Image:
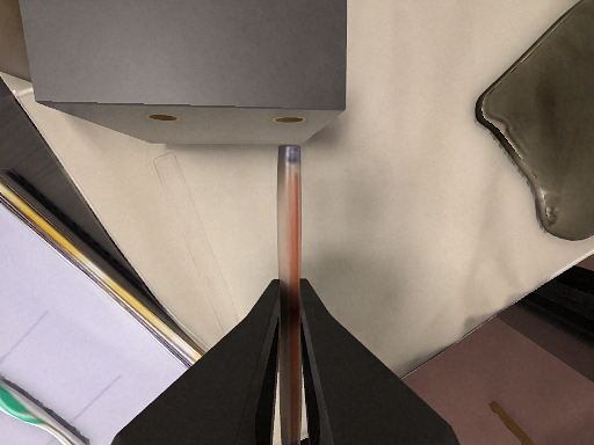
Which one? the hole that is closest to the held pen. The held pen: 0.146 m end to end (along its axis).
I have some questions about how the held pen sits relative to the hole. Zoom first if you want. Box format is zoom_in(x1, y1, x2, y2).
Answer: zoom_in(170, 60, 350, 240)
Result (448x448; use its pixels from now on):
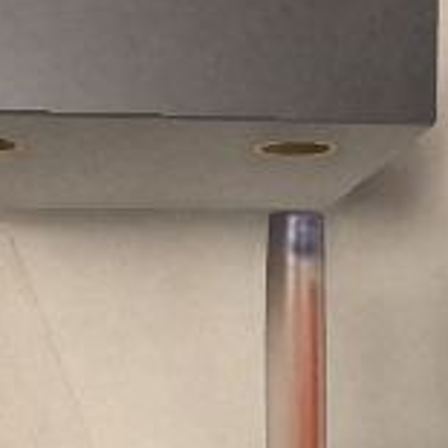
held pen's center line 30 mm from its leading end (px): (296, 396)

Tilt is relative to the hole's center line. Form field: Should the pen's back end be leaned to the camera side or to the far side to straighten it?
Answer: The back end should be leaned 6° to the far side.

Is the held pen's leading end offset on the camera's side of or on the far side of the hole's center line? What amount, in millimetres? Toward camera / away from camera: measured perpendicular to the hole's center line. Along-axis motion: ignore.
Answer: far side, 0.6 mm

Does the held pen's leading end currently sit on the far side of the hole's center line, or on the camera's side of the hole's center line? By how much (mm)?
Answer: far side, 0.6 mm
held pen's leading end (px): (296, 216)
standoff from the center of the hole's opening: 10.5 mm
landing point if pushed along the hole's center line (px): (294, 149)
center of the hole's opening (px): (295, 149)
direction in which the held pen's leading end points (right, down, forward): [0.00, -1.00, -0.05]
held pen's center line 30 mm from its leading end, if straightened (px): (299, 395)
